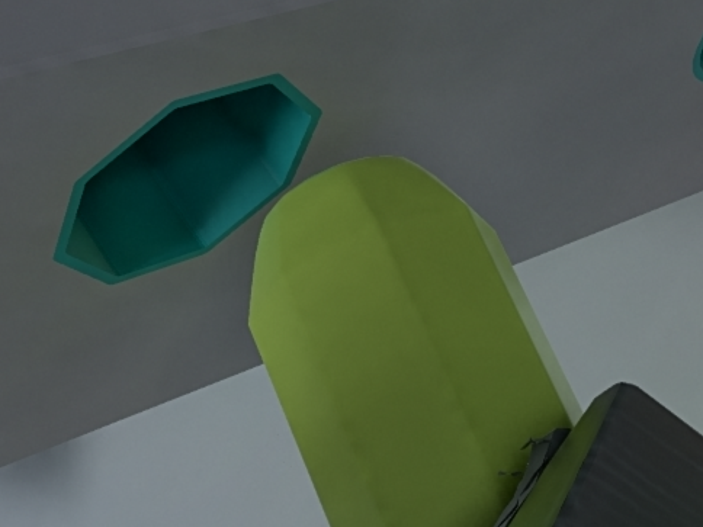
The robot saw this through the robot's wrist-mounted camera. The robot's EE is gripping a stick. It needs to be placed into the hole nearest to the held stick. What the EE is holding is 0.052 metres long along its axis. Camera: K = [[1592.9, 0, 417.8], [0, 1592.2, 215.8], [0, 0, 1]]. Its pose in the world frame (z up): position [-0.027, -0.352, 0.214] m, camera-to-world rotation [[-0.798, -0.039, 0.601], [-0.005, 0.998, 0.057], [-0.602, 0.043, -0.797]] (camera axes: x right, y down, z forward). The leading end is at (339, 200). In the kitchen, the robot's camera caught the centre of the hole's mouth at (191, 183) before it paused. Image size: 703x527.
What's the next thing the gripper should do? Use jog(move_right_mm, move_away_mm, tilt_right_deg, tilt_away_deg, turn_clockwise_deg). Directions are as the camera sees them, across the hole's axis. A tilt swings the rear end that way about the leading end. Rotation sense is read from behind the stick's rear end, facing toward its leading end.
jog(-8.3, -6.9, 11, 0, 0)
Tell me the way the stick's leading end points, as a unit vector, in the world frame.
[0.57, -0.81, -0.11]
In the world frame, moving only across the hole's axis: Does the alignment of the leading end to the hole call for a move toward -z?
no
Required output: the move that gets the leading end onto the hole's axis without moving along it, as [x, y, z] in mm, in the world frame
[2.1, 2.0, 10.4]
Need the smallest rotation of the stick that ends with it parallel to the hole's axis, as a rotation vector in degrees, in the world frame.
[-4, -4, 9]
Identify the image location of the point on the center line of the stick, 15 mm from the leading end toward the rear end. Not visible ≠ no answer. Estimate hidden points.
(415, 371)
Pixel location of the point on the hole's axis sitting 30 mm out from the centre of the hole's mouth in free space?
(418, 514)
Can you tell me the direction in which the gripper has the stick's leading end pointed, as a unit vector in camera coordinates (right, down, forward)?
[-0.39, -0.84, 0.38]
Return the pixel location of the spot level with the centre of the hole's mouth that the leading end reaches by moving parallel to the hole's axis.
(306, 154)
